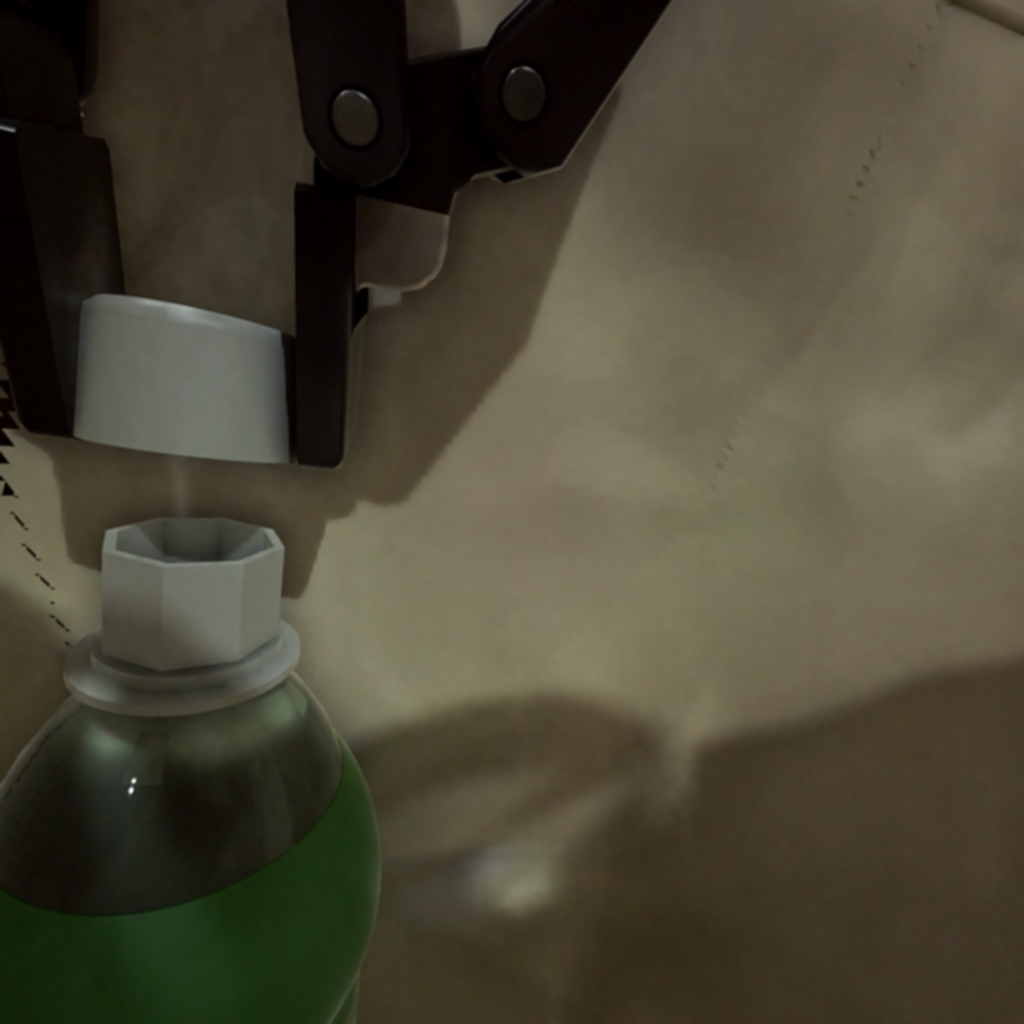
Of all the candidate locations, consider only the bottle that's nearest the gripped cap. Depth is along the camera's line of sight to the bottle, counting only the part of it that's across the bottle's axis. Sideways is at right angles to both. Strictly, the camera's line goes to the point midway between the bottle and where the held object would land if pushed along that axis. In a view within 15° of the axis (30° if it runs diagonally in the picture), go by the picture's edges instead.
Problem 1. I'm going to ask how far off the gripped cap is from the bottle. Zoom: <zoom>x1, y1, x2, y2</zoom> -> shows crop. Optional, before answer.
<zoom>0, 270, 390, 660</zoom>
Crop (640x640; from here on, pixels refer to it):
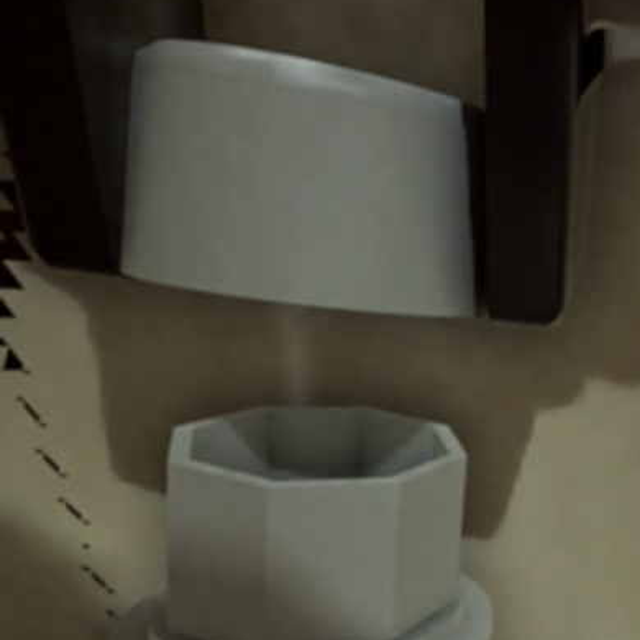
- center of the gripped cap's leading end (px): (324, 292)
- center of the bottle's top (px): (326, 440)
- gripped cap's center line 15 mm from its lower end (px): (338, 132)
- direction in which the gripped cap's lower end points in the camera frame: [-0.15, 0.98, 0.12]
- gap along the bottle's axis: 12.9 mm
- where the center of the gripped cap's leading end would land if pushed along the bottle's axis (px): (318, 422)
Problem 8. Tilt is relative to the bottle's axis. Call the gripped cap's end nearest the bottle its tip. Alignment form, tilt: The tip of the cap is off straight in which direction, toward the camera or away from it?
The tip is off straight by 6° toward the camera.
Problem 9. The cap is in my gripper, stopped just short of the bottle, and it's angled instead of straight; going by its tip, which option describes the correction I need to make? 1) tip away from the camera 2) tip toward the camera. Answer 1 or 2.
1
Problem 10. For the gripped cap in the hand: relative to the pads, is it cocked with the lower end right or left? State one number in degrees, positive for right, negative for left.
-1
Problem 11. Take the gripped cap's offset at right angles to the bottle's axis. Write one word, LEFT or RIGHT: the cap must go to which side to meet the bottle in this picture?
RIGHT
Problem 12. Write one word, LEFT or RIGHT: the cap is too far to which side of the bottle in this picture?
LEFT
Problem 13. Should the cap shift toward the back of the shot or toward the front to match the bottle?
Toward the front
